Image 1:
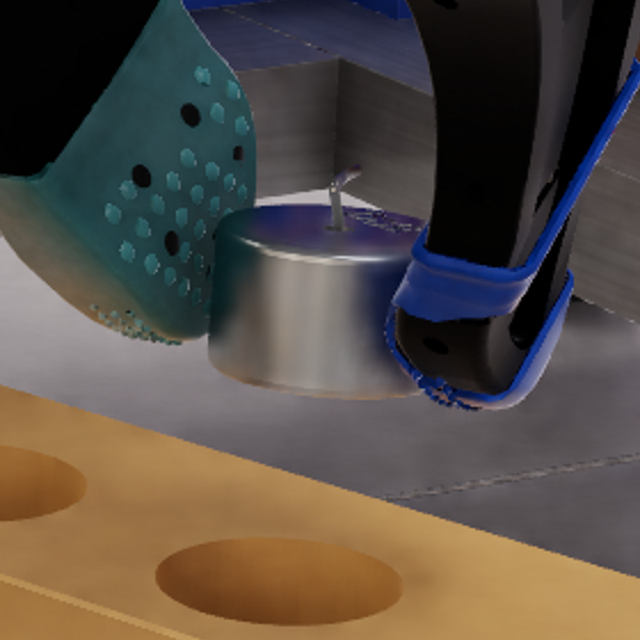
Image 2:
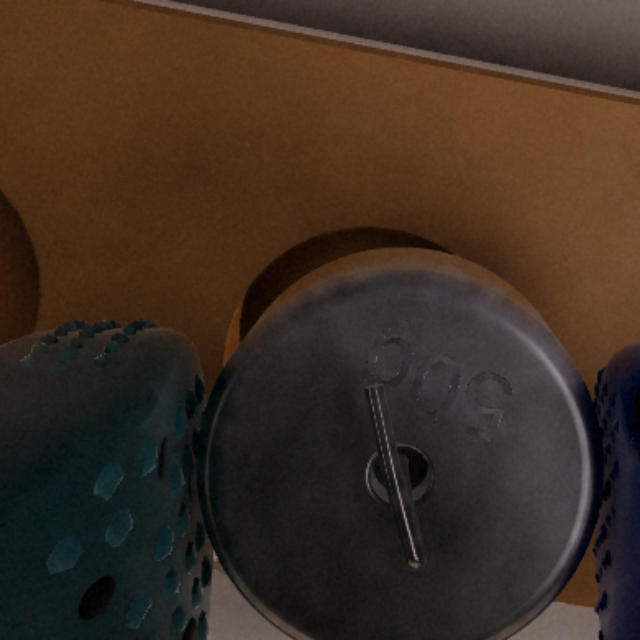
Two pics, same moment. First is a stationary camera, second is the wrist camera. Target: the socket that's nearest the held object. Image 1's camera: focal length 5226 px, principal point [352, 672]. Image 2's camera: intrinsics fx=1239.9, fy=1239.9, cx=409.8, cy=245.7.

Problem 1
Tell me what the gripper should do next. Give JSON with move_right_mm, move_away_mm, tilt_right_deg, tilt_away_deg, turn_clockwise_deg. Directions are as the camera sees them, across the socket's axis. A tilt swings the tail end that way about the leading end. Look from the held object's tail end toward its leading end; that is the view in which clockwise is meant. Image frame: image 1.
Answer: {"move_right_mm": -3.7, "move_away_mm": -1.4, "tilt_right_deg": -1, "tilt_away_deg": -5, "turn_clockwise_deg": 0}
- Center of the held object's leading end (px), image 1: [327, 371]
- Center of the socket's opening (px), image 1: [279, 580]
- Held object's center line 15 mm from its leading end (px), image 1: [338, 226]
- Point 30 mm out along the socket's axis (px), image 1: [294, 302]
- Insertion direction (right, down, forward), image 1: [-0.05, 0.93, 0.36]
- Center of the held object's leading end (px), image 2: [401, 417]
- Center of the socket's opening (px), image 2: [367, 368]
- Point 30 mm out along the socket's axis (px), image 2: [361, 496]
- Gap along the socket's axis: 22 mm
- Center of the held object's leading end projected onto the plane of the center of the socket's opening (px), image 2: [398, 337]
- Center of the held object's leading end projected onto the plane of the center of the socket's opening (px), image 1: [315, 577]

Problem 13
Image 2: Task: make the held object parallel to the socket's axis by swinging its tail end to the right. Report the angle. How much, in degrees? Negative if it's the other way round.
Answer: +1
